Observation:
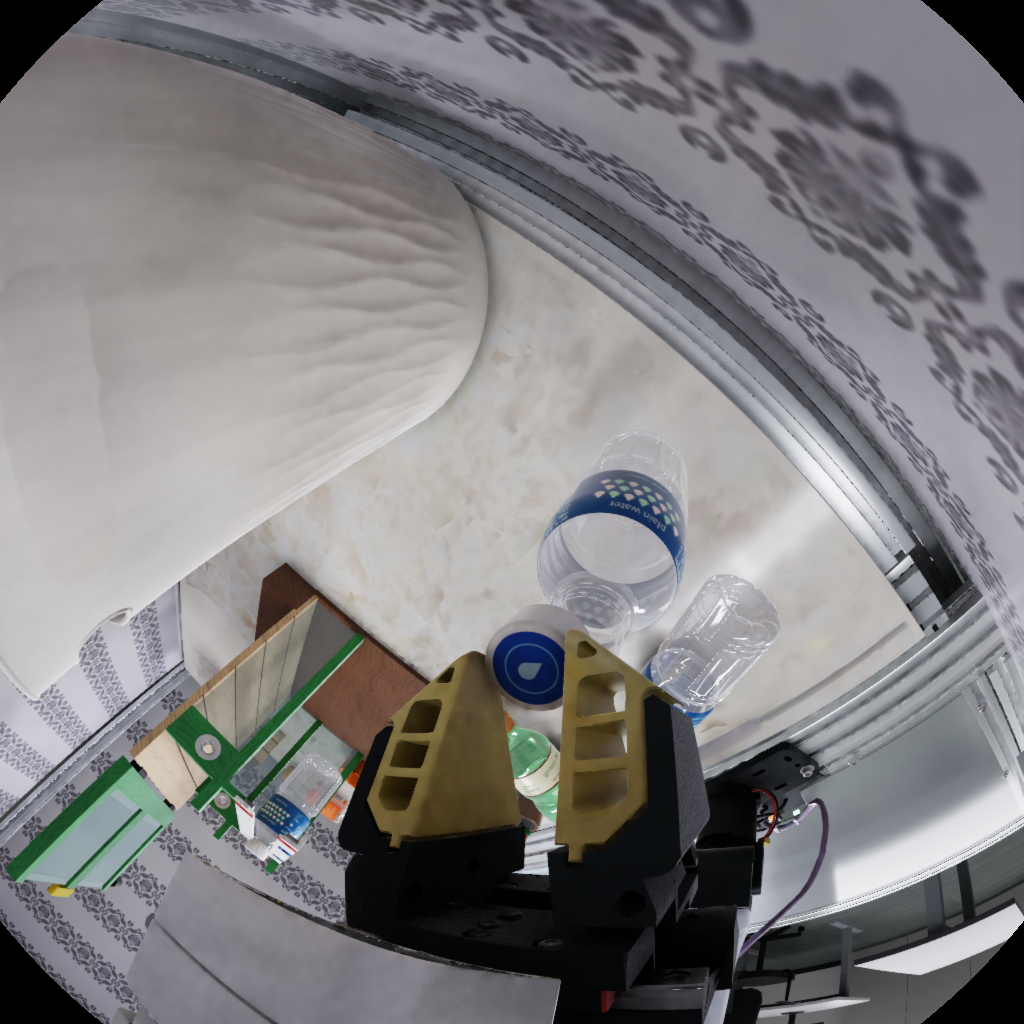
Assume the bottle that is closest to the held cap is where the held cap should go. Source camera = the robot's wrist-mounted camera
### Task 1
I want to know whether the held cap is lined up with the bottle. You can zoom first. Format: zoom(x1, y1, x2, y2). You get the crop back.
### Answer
zoom(460, 530, 660, 730)
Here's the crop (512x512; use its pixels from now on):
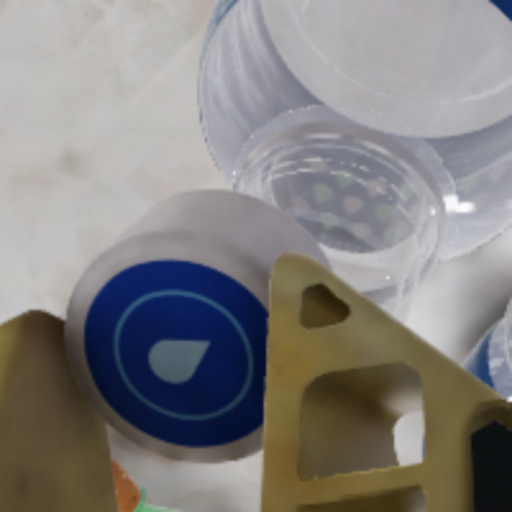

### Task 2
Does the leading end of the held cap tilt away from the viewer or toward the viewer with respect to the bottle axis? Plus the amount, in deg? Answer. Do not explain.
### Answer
16 deg away

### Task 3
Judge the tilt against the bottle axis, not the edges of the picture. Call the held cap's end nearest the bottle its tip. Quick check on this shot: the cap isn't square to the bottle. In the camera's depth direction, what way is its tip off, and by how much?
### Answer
Away from the camera, 16°

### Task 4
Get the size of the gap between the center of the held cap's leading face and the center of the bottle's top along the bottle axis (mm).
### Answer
8.0

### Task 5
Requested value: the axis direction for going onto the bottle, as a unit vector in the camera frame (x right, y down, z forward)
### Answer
[0.36, -0.40, 0.84]

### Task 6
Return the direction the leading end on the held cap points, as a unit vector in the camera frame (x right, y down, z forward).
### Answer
[0.36, -0.13, 0.92]

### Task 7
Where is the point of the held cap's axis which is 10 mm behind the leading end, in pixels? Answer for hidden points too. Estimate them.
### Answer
[196, 337]

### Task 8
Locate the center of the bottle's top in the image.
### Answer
[311, 289]

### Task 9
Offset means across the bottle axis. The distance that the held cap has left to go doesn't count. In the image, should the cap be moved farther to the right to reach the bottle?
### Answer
Yes

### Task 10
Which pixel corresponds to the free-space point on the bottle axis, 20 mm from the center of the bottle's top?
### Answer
[270, 396]

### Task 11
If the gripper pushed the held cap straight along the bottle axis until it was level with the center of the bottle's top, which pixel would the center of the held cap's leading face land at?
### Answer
[239, 265]
